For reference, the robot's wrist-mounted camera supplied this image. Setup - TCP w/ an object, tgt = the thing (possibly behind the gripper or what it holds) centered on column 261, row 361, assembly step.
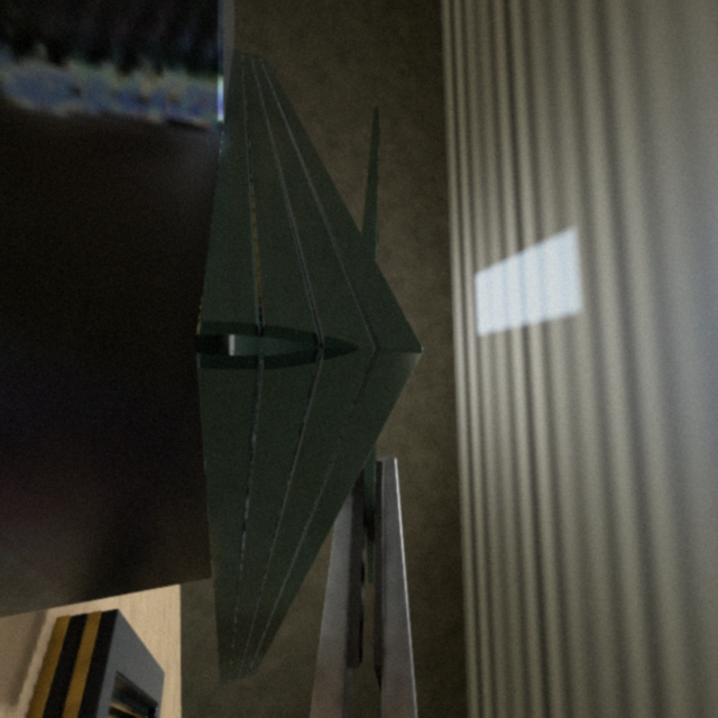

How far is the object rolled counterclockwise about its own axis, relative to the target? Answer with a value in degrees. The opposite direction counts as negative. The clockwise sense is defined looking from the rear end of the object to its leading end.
0
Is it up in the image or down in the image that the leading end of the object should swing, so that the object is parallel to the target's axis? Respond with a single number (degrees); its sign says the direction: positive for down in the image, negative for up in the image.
-1
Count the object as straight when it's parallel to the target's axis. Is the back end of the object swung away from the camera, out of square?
No
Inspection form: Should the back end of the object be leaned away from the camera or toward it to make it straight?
The back end should be leaned 24° away from the camera.
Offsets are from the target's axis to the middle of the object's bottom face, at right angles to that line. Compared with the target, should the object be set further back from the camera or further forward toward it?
Further forward
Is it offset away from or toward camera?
Away
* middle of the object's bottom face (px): [371, 342]
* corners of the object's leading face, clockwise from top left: [374, 107], [373, 351], [368, 583], [355, 290]
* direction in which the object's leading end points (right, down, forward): [-1.00, -0.01, 0.06]
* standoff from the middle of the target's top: 5.14 cm
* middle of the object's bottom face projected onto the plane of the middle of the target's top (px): [258, 338]
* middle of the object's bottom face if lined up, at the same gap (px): [388, 363]
